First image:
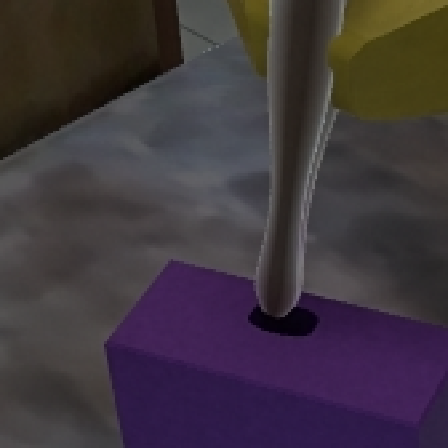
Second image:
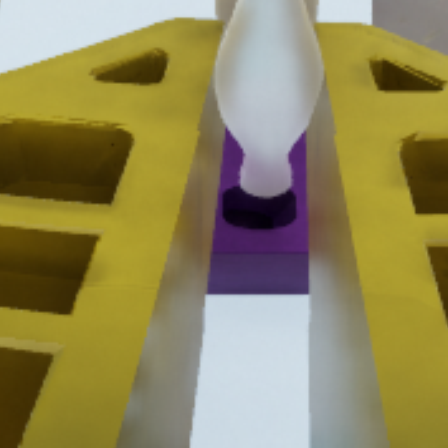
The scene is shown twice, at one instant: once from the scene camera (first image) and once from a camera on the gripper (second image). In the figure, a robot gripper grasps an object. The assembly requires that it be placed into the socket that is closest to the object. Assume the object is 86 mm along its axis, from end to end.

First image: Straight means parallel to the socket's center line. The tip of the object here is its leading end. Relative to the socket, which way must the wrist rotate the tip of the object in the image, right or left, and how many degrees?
Right, 10 degrees

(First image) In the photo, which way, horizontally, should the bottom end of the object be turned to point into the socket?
Right

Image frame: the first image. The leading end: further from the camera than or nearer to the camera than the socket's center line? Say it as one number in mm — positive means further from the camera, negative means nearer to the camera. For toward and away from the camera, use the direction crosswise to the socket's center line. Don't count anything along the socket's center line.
-1

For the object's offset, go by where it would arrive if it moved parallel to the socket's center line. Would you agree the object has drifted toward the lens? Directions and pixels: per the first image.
Yes

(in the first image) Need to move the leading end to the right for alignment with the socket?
yes

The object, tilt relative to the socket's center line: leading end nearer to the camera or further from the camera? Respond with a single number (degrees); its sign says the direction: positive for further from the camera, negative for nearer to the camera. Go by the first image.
+5

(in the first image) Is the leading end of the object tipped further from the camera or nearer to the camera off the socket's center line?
further
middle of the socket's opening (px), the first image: (283, 319)
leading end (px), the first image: (274, 310)
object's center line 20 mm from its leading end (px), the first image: (291, 195)
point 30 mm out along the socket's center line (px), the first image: (267, 131)
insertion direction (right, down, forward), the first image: [0.04, 0.70, 0.71]
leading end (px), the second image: (265, 188)
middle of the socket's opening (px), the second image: (259, 206)
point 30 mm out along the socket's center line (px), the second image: (314, 139)
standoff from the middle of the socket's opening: 3 mm
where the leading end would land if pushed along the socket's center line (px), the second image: (261, 193)
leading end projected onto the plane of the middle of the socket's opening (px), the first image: (276, 326)
